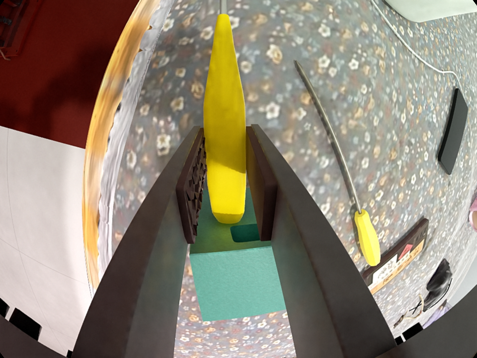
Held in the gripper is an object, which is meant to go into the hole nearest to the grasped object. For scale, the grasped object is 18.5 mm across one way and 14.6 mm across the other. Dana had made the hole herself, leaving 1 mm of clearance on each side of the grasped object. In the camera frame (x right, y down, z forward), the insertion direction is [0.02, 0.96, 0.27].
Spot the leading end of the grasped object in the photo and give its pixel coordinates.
(229, 217)
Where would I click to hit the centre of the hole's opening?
(251, 232)
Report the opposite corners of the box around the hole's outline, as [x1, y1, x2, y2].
[229, 222, 276, 243]
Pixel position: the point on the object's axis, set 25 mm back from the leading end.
(227, 177)
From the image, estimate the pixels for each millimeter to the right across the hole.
2.0
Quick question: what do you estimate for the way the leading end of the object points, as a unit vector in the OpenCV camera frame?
[0.01, 0.89, 0.45]
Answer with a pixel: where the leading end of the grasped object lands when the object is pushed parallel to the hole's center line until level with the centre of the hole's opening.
(229, 220)
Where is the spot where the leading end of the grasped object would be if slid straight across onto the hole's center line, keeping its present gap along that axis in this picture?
(251, 229)
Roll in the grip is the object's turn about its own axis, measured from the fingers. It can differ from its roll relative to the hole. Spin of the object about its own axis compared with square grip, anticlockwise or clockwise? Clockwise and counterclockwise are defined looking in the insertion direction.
clockwise
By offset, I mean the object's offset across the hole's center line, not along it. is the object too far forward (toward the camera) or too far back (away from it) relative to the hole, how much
too far back, 12.9 mm
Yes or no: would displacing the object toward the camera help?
Yes
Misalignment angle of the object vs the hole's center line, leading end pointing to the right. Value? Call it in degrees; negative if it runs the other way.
0
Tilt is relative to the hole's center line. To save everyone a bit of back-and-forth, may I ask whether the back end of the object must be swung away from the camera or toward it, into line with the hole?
Away
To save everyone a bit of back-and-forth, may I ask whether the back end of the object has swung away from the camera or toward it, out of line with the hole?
Toward
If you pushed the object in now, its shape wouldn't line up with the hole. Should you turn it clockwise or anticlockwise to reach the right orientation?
Turn it anticlockwise.
